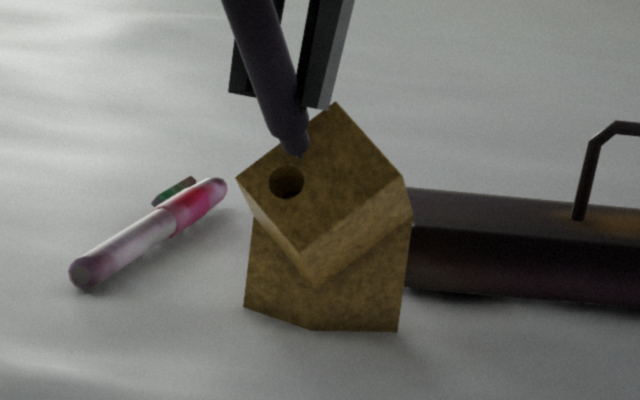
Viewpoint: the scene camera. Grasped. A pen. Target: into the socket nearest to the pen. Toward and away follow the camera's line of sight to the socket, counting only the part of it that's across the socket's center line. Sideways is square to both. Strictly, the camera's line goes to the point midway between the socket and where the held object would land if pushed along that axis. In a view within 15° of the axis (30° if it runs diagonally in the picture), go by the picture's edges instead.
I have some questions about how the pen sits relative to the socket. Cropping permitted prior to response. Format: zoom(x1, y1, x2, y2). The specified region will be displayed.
zoom(250, 110, 370, 230)
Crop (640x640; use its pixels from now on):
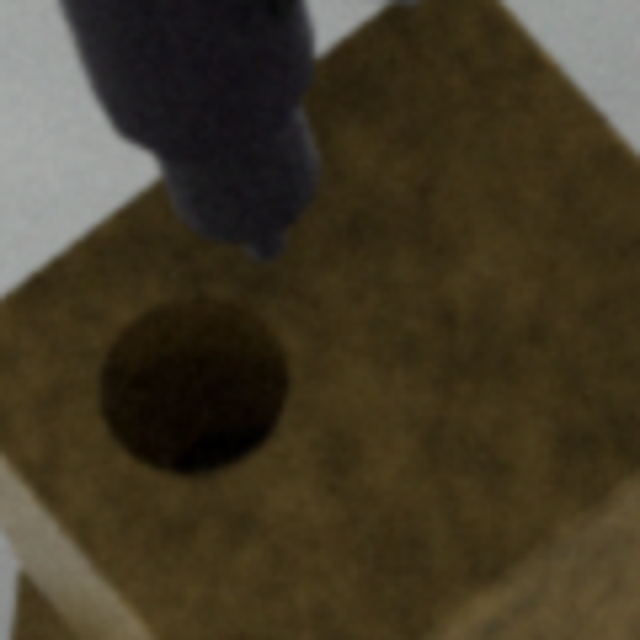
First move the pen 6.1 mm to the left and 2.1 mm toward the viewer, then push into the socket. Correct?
Yes. It's already straight, so go ahead.
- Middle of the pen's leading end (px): [268, 250]
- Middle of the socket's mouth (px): [193, 385]
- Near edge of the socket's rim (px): [227, 466]
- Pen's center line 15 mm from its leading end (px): [222, 114]
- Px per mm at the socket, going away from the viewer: 17.7
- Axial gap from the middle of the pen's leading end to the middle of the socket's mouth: 6.6 mm
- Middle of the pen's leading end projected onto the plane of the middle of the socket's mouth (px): [290, 304]
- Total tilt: 2°
